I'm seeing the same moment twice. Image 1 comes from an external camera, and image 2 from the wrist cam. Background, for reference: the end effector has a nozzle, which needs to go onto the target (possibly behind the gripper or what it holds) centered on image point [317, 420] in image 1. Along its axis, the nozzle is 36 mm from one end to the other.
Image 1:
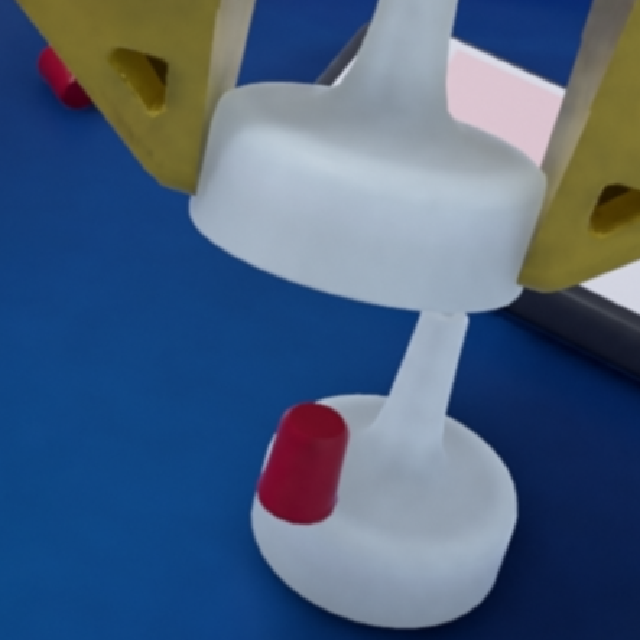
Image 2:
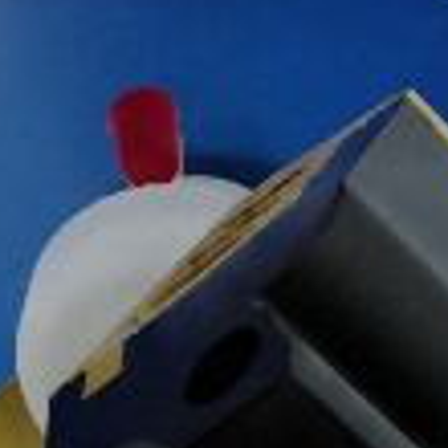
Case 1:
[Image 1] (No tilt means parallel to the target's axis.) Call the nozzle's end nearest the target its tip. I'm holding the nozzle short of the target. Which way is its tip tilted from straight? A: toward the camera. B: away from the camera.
A
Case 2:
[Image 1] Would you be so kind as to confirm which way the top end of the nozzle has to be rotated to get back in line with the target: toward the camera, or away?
Toward
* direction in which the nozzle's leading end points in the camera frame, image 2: [0.14, -0.53, 0.84]
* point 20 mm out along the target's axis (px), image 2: (174, 290)
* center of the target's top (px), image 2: (153, 171)
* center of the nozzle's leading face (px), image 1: (355, 246)
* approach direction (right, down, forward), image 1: [-0.23, 0.81, 0.54]
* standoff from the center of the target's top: 2.22 cm
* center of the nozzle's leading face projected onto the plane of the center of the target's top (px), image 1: (305, 427)
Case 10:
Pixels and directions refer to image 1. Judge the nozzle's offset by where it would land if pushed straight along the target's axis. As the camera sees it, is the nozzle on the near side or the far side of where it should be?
the near side
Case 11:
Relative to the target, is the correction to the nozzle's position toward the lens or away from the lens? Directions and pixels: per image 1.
Away from the lens
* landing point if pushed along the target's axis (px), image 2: (156, 183)
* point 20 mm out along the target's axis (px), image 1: (362, 259)
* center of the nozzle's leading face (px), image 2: (180, 316)
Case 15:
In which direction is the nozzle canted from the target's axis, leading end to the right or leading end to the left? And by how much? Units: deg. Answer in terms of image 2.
right, 10°
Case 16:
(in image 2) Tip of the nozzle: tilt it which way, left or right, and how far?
10° to the left
